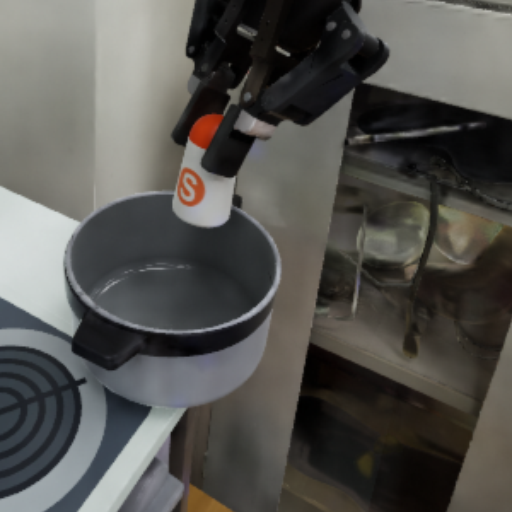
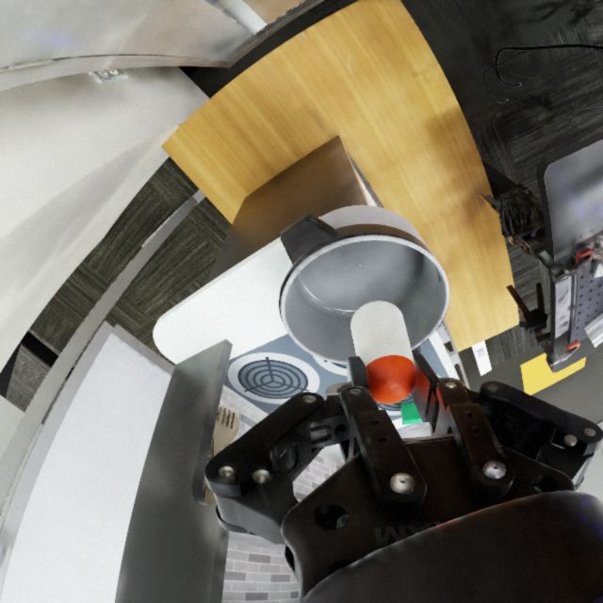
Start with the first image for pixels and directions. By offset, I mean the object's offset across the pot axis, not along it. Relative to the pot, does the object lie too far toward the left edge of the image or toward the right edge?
It lies too far toward the right edge.
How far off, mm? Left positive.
-14.2 mm
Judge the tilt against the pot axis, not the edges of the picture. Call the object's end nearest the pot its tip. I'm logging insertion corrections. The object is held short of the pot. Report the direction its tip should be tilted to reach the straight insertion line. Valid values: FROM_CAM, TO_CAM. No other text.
FROM_CAM
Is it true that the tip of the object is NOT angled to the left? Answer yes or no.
no
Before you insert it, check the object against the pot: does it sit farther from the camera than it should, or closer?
Farther
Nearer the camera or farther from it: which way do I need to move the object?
Nearer the camera.
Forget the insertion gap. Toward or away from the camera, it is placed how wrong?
Too far away from the camera
